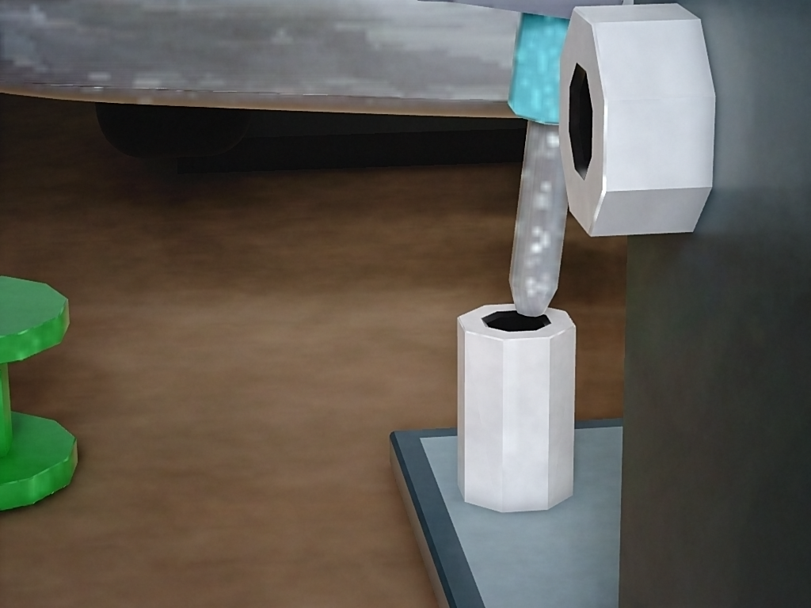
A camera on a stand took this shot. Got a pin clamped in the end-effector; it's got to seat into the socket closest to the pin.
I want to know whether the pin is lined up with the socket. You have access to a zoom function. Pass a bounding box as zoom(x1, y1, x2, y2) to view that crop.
zoom(410, 140, 630, 360)
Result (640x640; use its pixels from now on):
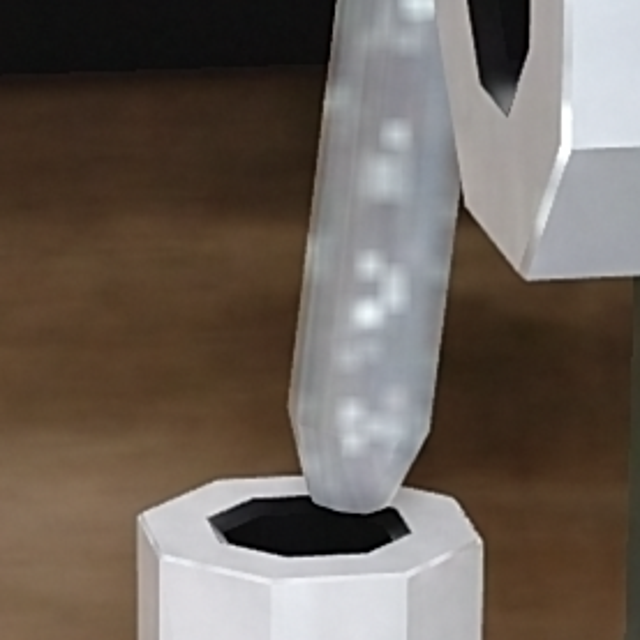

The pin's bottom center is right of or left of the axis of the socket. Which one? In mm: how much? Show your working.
Bottom at x=347, y=502, socket at x=309, y=525
Gap along the axis ≈ 1.7 mm
Pushed straight in, it lands at x=347, y=525
Its miss has a component of 38.4 px right
Scale that way ≈ 14.82 px/mm
Offset = 38.4 / 14.82 = 2.6 mm
Final answer: right, 2.6 mm

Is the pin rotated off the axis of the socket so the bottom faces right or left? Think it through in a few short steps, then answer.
Bottom at x=347, y=502
30 mm back along its center line: x=400, y=75
If it were straight, that would be at x=352, y=72
The difference has a component of 48.6 px right
At about 15.19 px/mm, that's 48.6 / 15.19 = 3.2 mm
Its top leans asin(3.2 / 30) = 6° that way, so its bottom points left
Final answer: left

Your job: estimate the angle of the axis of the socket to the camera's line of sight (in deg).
72°

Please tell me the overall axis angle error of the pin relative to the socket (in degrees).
6°
